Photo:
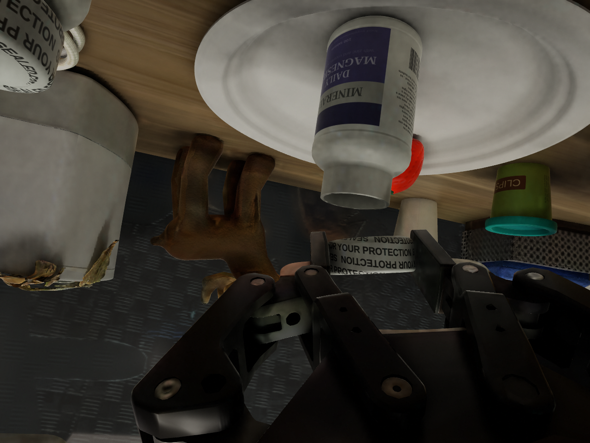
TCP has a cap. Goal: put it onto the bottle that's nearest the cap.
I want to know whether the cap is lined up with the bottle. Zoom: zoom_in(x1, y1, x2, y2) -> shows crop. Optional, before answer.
zoom_in(270, 140, 460, 330)
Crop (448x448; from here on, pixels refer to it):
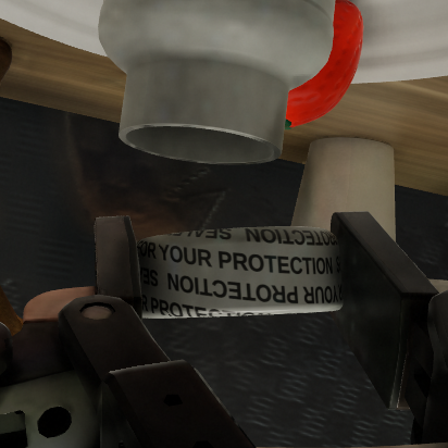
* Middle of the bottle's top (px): (198, 146)
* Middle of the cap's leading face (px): (231, 236)
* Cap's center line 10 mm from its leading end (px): (234, 287)
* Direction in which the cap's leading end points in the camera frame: [-0.04, -0.99, 0.14]
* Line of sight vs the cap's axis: 86°
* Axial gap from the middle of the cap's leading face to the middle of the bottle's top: 16 mm
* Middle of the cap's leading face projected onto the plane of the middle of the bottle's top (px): (241, 154)
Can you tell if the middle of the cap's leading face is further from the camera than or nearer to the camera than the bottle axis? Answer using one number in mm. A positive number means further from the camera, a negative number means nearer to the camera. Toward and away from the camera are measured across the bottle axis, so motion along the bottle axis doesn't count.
3
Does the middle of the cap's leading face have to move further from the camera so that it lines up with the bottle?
No
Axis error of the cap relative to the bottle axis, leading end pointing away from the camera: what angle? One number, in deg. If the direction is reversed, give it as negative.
-2
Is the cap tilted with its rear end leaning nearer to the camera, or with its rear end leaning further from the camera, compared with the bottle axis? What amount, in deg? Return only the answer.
Further, 2°
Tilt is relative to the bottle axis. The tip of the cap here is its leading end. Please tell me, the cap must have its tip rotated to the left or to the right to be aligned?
To the right.
